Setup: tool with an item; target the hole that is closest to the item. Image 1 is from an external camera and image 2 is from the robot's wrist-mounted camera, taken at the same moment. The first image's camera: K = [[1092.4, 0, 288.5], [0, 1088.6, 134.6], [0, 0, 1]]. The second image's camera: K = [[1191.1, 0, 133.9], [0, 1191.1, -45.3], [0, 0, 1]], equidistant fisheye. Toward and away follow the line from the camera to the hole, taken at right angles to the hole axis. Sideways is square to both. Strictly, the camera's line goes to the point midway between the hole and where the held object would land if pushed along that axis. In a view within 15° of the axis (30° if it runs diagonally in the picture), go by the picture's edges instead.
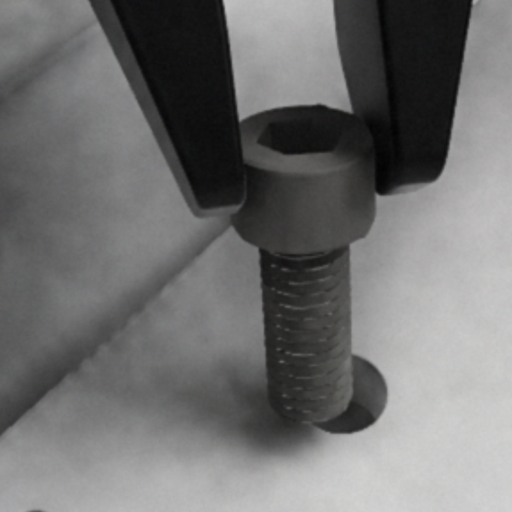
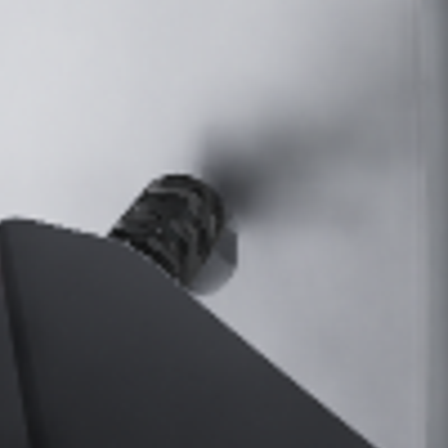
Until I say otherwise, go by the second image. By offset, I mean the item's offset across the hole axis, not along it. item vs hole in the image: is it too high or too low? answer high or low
high
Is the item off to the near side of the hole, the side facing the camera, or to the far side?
near
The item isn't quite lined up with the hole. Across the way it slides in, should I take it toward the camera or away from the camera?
away
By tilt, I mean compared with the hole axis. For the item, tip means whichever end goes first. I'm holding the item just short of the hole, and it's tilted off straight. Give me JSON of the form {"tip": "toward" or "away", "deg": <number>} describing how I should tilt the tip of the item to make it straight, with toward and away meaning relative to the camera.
{"tip": "toward", "deg": 9}
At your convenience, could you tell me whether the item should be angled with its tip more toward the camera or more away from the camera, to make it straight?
Toward
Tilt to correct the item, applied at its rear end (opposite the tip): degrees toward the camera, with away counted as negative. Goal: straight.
-9°
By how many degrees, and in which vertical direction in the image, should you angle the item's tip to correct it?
18° down
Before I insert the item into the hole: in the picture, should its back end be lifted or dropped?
Lifted
